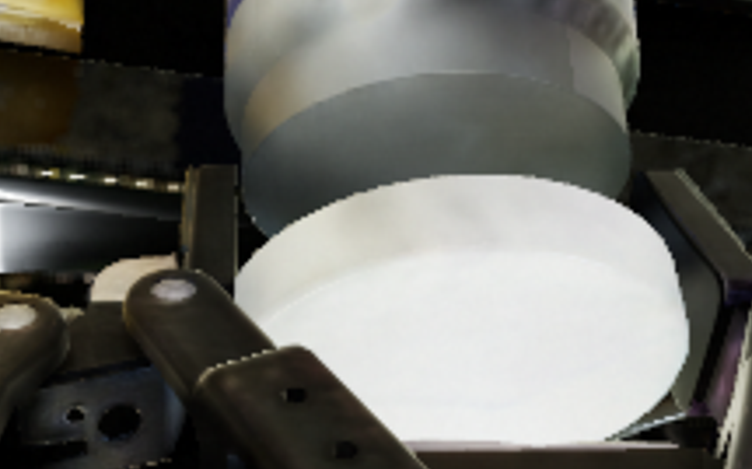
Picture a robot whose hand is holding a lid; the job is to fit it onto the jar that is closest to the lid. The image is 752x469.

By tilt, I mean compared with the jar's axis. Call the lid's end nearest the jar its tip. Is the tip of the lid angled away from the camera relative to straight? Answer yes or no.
yes
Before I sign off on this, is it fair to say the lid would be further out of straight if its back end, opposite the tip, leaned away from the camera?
No
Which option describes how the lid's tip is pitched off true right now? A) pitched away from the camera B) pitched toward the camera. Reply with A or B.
A
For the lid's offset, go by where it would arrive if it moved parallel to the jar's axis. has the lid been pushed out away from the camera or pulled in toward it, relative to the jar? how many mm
pushed out away from the camera, 4.5 mm
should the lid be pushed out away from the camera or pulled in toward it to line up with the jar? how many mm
pulled in toward the camera, 4.5 mm
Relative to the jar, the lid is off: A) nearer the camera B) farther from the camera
B
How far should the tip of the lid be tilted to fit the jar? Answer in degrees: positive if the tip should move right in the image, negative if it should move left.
+3°
